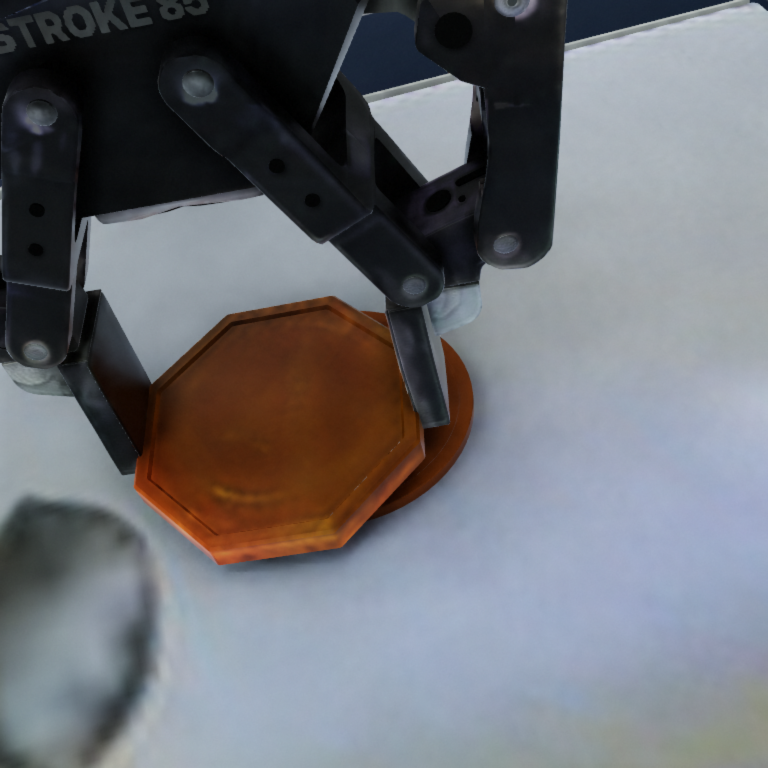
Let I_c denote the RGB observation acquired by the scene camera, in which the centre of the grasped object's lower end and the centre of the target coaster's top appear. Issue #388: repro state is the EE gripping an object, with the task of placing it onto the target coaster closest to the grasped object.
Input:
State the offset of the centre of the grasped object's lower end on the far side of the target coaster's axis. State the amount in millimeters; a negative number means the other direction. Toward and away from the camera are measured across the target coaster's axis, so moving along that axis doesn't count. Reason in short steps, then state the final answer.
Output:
Leading end at (284, 431), target coaster at (332, 405)
Gap along the axis ≈ 8.3 mm
Pushed straight on, it lands at (291, 455)
Its miss has a component of 37.8 px toward the camera
Scale that way ≈ 3.15 px/mm
Offset = 37.8 / 3.15 = 12.0 mm
Final answer: -12.0

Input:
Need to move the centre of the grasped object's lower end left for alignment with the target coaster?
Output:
no

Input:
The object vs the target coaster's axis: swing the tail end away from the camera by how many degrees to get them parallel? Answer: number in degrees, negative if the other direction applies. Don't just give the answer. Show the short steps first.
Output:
Leading end at (284, 431)
10 mm back along its center line: (272, 405)
If it were straight, that would be at (275, 401)
The difference has a component of 2.8 px toward the camera
At about 3.29 px/mm, that's 2.8 / 3.29 = 0.9 mm
Its tail end leans asin(0.9 / 10) = 5° that way, so its leading end points away from the camera
Final answer: 5

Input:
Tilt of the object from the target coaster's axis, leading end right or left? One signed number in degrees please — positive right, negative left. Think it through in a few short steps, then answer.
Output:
Leading end at (284, 431)
10 mm back along its center line: (272, 405)
If it were straight, that would be at (275, 401)
The difference has a component of 4.3 px left
At about 4.63 px/mm, that's 4.3 / 4.63 = 0.9 mm
Its tail end leans asin(0.9 / 10) = 5° that way, so its leading end points right
Final answer: 5
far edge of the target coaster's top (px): (305, 314)
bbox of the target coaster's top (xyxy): [195, 310, 473, 518]
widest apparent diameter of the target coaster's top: 283 px
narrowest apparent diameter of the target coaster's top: 202 px
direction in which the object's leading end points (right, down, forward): [0.20, 0.60, 0.78]
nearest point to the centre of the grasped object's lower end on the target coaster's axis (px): (326, 381)
